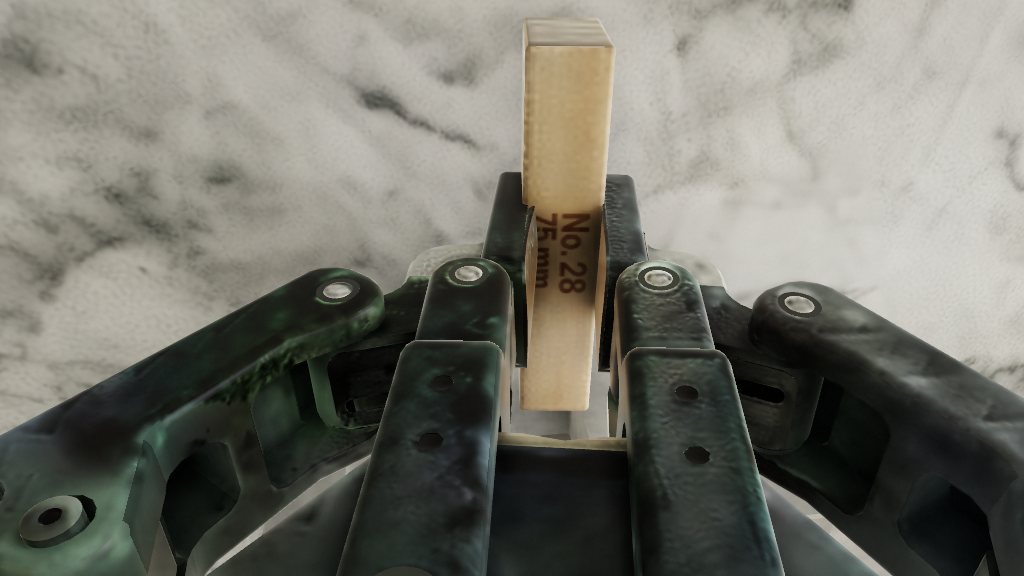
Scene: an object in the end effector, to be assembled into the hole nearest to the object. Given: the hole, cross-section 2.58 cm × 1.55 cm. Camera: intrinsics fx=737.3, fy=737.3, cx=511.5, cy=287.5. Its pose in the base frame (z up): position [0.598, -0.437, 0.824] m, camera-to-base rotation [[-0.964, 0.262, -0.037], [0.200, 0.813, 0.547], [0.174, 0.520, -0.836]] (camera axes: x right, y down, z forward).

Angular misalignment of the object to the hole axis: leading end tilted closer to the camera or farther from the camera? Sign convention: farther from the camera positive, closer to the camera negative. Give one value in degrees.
-1
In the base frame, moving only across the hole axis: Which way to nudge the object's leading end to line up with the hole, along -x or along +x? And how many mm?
+x, 2 mm
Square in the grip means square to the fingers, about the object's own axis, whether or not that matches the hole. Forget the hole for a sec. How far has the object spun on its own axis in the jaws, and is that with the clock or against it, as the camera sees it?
4 degrees against the clock
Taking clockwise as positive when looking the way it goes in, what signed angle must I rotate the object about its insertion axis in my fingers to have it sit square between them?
4°
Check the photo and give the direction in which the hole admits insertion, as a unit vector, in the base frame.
[0.22, 0.98, 0.00]
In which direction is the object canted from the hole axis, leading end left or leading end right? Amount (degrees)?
right, 1°
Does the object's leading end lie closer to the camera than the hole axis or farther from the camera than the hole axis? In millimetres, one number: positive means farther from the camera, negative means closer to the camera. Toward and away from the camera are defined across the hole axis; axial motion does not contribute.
8
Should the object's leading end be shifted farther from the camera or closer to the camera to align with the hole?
closer
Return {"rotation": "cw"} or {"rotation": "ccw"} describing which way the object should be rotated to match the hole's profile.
{"rotation": "ccw"}
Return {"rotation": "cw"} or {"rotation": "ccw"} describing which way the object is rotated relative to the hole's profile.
{"rotation": "cw"}
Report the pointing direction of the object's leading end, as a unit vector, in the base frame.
[0.22, 0.98, 0.03]
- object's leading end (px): (550, 376)
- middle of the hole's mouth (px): (550, 426)
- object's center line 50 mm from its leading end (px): (560, 165)
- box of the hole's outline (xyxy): [507, 386, 598, 472]
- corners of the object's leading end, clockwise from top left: (517, 344), (578, 345), (588, 412), (519, 412)
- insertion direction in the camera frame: [-0.02, 0.85, 0.53]
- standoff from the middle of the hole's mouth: 7 mm
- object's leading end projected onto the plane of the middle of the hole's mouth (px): (549, 402)
